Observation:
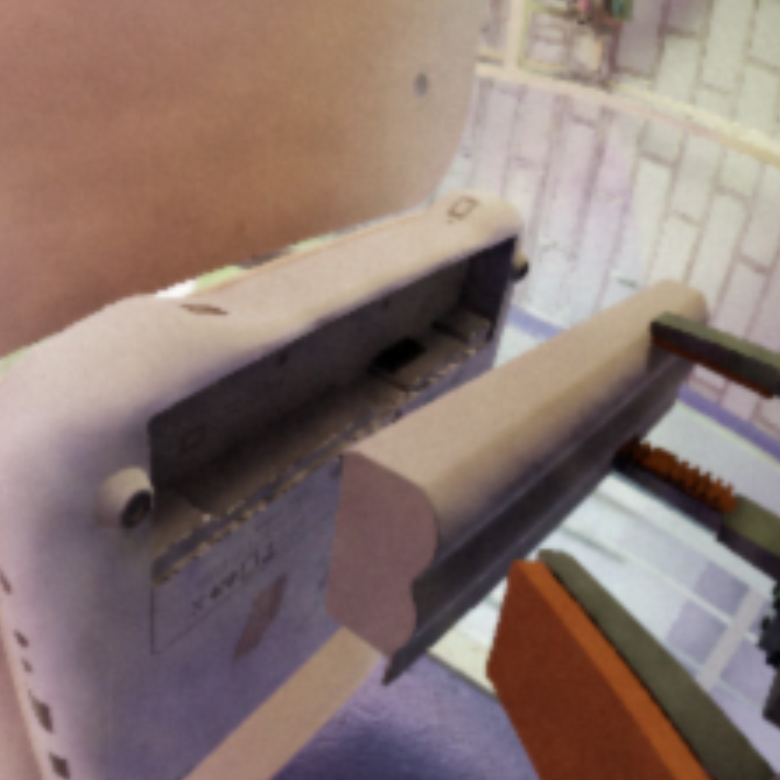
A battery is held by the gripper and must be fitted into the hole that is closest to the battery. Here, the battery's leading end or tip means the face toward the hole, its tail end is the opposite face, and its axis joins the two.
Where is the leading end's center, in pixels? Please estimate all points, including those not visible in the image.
(554, 389)
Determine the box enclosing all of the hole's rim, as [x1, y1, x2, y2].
[144, 233, 516, 591]
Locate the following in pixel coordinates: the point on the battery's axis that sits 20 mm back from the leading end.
(616, 420)
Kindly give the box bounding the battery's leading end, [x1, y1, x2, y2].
[322, 276, 663, 612]
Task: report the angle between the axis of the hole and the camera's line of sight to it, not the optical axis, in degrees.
68 deg
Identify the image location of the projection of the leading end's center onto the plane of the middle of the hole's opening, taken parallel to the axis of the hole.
(402, 319)
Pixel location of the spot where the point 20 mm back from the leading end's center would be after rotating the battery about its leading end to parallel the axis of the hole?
(616, 422)
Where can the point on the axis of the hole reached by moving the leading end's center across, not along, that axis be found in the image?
(533, 434)
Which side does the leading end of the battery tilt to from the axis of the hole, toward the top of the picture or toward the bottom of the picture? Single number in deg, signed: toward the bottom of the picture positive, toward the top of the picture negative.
1
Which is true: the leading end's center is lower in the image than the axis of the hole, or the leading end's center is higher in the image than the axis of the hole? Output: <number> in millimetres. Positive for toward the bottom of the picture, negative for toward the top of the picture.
-14.3
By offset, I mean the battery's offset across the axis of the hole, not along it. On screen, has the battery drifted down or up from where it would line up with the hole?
Up
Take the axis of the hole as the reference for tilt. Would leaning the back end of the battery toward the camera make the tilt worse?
Yes
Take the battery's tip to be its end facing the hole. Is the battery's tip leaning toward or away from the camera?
It's leaning away from the camera.
